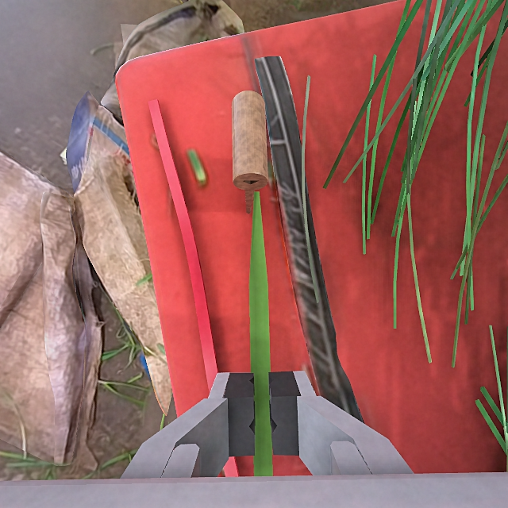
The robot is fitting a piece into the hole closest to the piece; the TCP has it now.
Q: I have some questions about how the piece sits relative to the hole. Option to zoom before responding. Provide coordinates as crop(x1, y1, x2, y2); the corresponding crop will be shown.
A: crop(190, 150, 310, 270)
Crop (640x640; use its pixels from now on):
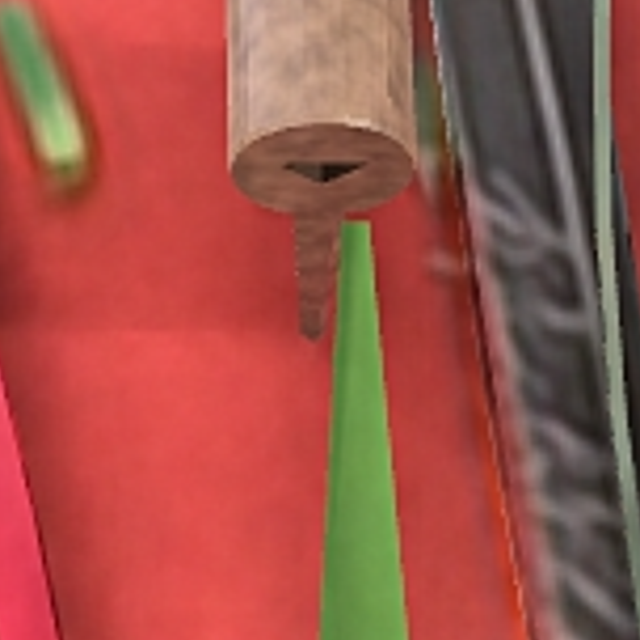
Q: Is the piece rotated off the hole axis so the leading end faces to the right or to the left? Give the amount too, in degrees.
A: 0°
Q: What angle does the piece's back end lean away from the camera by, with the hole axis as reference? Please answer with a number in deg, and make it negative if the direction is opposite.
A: 5
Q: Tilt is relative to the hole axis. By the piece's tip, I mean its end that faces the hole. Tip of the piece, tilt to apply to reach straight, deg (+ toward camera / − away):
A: -5°
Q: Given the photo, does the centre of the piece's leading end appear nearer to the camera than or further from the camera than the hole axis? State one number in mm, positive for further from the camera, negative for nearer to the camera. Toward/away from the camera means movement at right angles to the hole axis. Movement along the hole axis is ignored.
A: -4.0
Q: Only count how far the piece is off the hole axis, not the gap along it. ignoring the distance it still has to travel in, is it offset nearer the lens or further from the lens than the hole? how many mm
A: nearer the lens, 4.0 mm
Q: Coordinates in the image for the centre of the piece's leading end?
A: (354,223)
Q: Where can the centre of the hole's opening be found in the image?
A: (322,173)
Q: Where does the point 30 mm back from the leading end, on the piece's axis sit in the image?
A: (365,617)
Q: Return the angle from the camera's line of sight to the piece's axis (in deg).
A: 70°
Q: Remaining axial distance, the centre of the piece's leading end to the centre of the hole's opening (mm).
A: 6.2 mm
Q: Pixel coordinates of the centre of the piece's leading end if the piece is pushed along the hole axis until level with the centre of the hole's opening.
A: (352,147)
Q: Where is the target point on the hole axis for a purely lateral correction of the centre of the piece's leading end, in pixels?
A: (324,246)
